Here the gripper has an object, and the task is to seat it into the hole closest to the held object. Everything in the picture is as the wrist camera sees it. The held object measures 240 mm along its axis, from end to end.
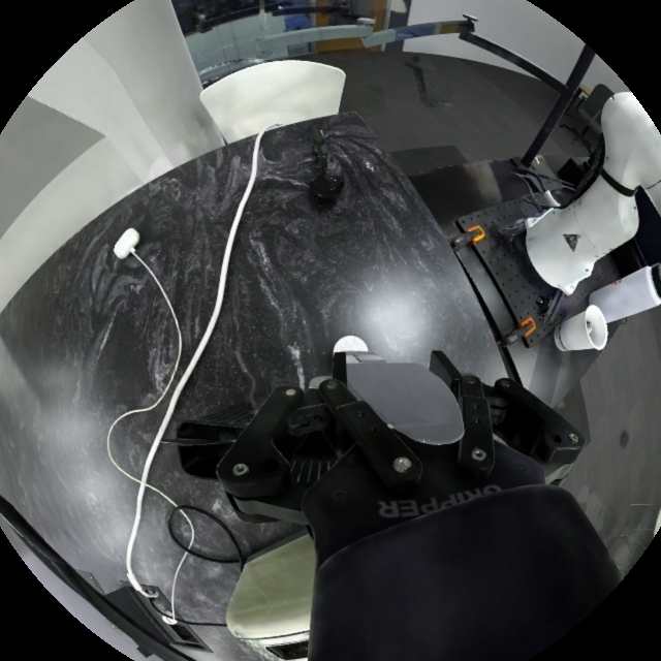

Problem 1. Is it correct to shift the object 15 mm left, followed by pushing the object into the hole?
No. Swing the object's tail end 12° up in the image, pivoting on its leading end. Then make that move, and push it straight in.
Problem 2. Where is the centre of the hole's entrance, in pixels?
(350, 352)
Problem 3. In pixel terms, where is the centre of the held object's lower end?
(363, 352)
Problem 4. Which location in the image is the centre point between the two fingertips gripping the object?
(387, 362)
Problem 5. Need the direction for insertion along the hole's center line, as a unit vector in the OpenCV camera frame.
[0.00, 0.20, 0.98]
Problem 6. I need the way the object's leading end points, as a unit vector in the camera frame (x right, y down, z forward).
[0.01, -0.02, 1.00]
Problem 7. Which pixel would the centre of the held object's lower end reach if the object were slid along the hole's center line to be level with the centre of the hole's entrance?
(363, 352)
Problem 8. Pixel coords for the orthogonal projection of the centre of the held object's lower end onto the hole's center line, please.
(350, 352)
